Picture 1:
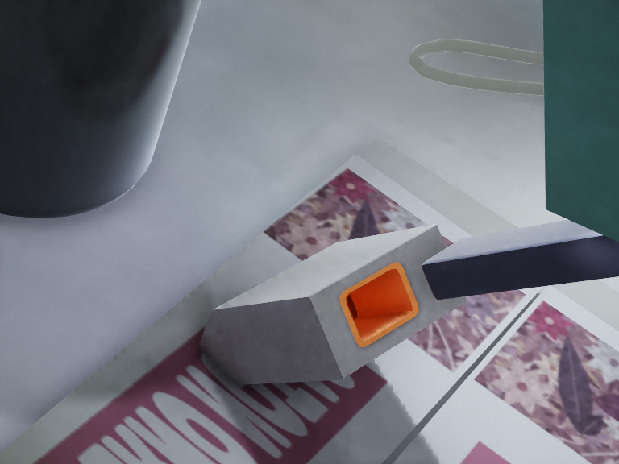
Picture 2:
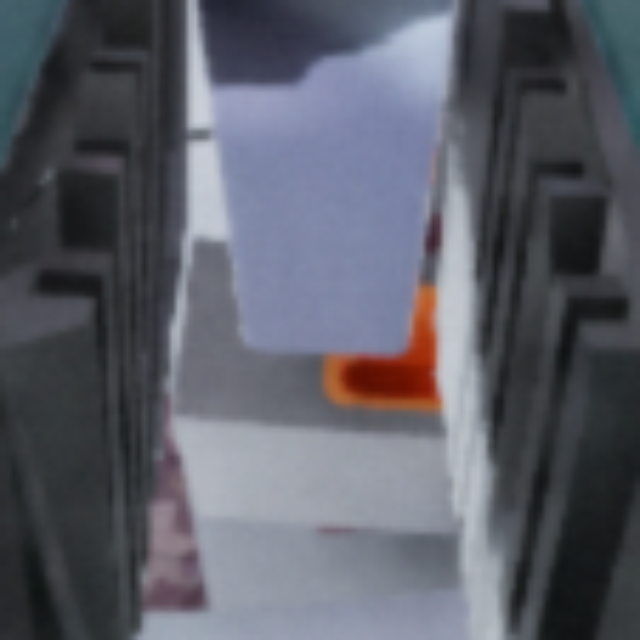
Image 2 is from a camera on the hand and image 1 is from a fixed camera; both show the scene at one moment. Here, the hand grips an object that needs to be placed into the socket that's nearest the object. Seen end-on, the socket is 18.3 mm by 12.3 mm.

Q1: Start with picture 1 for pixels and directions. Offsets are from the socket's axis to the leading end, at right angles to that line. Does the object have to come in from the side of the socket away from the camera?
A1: Yes

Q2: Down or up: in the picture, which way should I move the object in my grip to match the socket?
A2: down
